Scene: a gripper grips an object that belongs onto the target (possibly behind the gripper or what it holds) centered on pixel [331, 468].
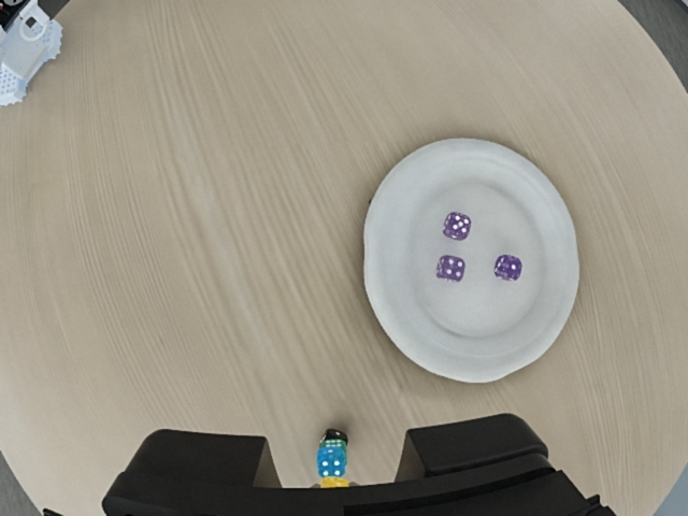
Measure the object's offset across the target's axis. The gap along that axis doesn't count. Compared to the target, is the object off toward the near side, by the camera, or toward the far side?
Toward the far side, 2.5 mm.
